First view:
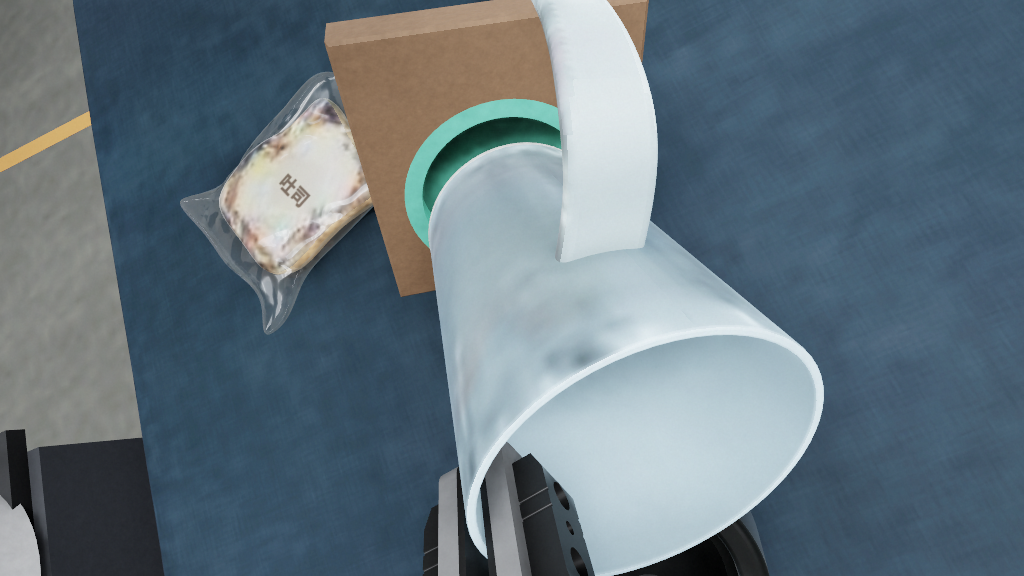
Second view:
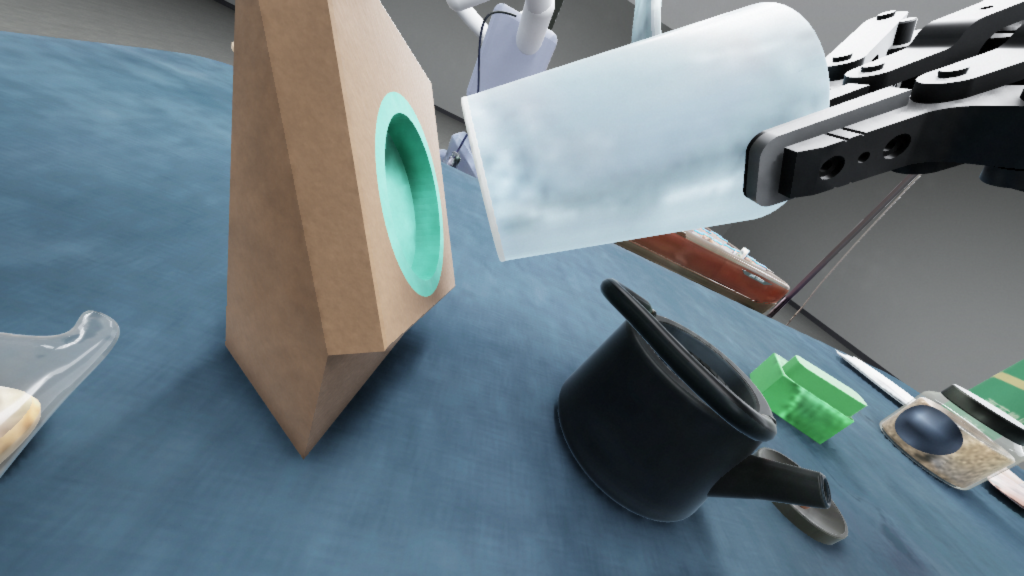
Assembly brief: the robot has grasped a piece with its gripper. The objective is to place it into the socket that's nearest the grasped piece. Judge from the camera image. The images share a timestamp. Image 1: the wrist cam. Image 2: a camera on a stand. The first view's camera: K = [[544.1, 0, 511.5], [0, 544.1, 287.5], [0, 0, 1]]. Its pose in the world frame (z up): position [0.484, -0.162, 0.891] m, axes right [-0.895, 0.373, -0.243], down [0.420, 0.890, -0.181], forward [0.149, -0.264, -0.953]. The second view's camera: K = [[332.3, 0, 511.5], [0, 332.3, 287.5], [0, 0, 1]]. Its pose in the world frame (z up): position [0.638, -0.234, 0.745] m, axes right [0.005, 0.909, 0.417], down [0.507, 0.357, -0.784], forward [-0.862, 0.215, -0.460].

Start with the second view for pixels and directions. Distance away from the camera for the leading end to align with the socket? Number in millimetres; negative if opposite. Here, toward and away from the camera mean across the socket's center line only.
0
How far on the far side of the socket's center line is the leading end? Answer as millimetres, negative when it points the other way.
0
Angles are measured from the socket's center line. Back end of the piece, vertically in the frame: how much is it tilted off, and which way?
8°, up
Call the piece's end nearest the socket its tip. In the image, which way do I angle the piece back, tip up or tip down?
Tip up
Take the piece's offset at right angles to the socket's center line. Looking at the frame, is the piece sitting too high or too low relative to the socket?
Too high
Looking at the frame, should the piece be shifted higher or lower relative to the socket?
Lower
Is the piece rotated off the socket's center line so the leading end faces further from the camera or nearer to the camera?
Nearer
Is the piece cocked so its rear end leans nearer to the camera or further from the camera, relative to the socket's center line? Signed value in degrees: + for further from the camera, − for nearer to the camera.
4
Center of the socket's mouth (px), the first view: (505,194)
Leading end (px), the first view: (517,228)
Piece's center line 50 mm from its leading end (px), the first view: (563,312)
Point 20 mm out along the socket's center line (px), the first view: (516,225)
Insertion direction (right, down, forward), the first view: [-0.20, -0.68, 0.70]
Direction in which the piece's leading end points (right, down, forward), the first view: [-0.25, -0.56, 0.79]
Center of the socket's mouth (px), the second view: (418,201)
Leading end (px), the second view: (481,185)
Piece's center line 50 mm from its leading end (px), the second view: (603,157)
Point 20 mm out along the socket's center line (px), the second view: (467,197)
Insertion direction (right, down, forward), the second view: [-1.00, 0.08, 0.04]
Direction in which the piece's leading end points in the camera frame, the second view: [-0.97, 0.23, 0.00]
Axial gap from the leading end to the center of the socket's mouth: 26 mm
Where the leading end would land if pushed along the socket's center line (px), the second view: (417,191)
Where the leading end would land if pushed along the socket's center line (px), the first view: (502,186)
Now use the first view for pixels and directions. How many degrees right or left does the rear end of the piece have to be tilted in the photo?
5° left.
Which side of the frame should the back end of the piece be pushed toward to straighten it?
Left
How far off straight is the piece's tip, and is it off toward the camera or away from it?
7°, away from the camera
